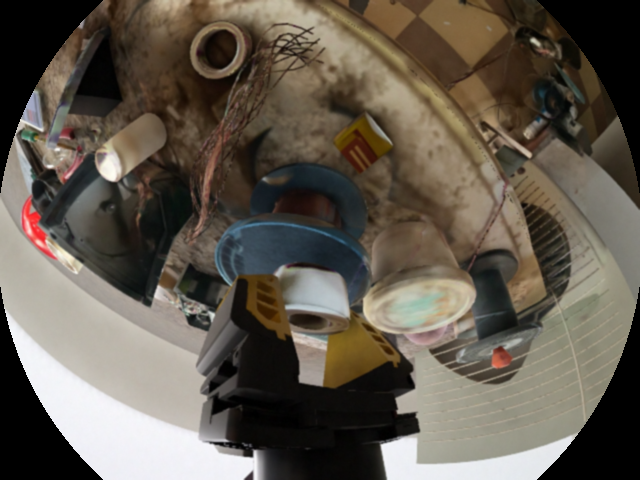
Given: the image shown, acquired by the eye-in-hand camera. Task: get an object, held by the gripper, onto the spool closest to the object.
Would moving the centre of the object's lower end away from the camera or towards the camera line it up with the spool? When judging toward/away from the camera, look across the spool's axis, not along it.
away

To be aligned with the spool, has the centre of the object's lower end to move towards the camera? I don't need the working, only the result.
no

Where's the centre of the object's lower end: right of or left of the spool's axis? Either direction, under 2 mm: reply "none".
right

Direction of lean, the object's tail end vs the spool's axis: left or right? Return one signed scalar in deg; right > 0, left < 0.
0

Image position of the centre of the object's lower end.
(309, 284)

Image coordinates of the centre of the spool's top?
(291, 279)

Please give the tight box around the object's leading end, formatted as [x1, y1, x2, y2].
[272, 261, 346, 301]

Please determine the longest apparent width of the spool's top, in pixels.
153

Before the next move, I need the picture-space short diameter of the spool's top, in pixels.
84

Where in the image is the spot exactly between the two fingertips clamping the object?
(306, 298)

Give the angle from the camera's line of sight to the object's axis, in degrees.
59

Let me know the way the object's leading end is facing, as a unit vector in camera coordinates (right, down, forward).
[0.11, -0.73, 0.68]

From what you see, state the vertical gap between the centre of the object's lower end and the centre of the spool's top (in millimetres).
15

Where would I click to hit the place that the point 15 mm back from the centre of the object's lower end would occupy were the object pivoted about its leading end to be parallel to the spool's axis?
(306, 303)

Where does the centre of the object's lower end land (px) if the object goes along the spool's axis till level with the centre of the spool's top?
(311, 267)

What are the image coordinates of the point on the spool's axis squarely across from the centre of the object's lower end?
(288, 294)
